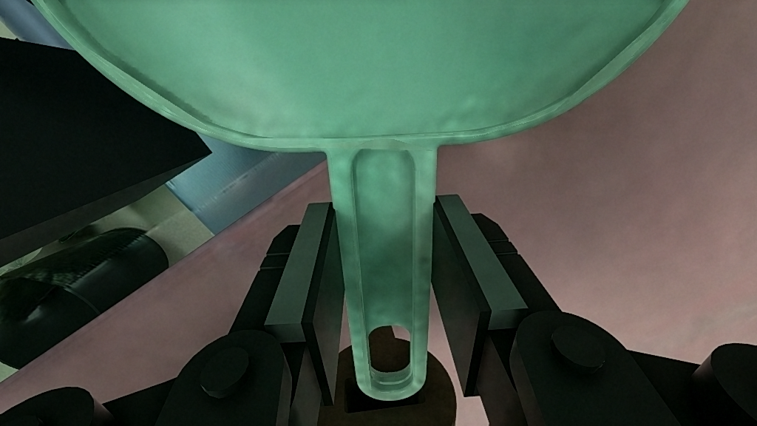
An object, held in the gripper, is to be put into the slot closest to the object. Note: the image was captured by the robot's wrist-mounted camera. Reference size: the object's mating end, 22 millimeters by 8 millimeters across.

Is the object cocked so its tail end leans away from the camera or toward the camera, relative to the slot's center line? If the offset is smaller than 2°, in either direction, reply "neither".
neither
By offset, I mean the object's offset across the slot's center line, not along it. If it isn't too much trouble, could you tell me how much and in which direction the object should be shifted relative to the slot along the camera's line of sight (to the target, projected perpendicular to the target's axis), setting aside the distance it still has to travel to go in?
2.2 mm away from the camera
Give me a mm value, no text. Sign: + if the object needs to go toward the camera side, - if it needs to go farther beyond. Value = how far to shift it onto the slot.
-2.2
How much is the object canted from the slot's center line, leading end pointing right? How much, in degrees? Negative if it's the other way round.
0.4
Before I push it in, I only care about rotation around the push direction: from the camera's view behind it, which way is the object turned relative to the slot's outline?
Clockwise
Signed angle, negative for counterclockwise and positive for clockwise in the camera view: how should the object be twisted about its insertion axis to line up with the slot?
-4.4°
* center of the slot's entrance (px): (383,390)
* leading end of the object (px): (391,390)
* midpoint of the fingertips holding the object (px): (386,245)
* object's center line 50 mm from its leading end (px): (385,258)
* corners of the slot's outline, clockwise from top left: (344,378), (417,369), (426,402), (344,413)
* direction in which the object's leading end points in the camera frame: [0.05, 0.92, 0.39]
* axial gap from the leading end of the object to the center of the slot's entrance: 2.5 mm
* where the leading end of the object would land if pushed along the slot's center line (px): (391,396)
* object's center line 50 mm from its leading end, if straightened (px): (387,256)
